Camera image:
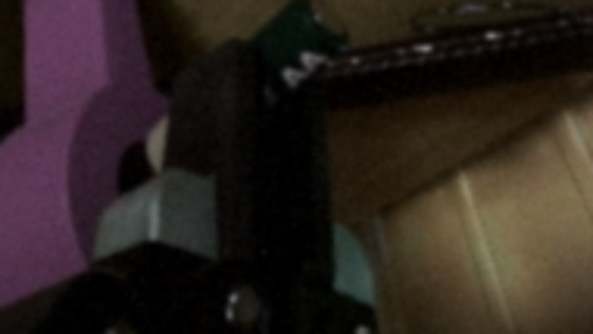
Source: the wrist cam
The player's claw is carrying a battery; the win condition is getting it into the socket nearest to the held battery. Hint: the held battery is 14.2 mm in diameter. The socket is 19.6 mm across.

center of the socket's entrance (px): [149, 186]
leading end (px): [167, 160]
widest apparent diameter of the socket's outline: 98 px
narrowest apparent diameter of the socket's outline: 60 px
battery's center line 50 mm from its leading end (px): [325, 17]
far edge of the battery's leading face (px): [186, 152]
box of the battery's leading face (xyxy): [142, 131, 191, 190]
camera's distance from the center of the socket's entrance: 14.7 cm
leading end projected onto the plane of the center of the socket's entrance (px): [148, 168]
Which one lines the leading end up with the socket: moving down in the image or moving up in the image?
down
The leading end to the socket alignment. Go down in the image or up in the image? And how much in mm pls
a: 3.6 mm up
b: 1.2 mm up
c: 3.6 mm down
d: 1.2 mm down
c
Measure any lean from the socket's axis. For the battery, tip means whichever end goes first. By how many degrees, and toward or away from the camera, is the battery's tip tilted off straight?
4 degrees, away from the camera.
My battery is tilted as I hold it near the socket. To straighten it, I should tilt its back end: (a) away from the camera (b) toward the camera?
a
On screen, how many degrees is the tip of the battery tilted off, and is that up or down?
15°, down
